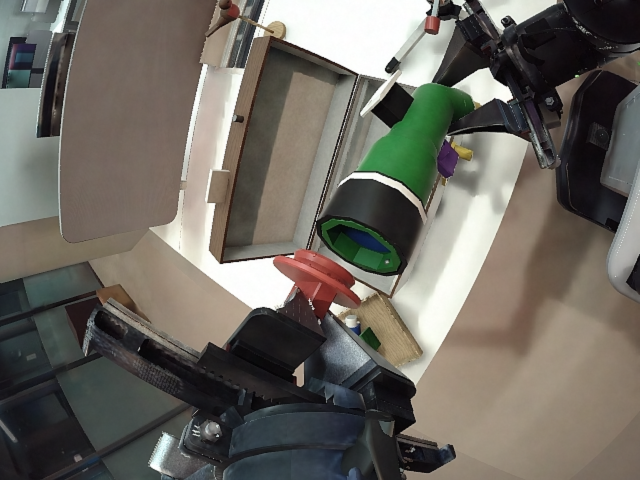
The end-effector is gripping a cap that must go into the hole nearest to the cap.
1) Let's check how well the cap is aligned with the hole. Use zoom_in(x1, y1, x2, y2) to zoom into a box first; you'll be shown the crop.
zoom_in(270, 160, 460, 350)
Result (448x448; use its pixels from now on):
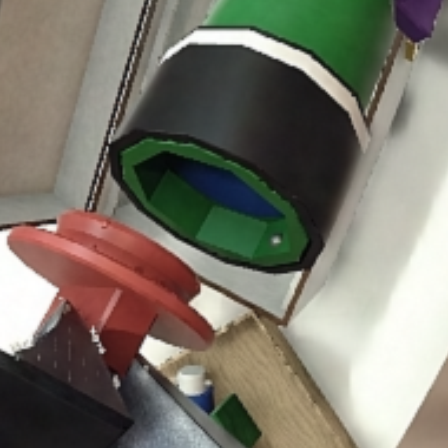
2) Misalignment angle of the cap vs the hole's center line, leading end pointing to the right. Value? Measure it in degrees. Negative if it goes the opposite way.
-2
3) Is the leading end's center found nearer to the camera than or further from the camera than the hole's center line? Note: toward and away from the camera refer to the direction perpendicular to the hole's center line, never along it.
further
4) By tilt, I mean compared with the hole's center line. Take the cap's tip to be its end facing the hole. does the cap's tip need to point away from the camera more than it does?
yes
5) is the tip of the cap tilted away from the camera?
no
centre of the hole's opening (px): (210, 208)
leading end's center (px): (131, 250)
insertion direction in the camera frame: [0.48, -0.79, 0.38]
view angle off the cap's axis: 77 deg
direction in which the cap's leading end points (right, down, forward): [0.47, -0.83, 0.30]
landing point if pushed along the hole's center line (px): (164, 194)
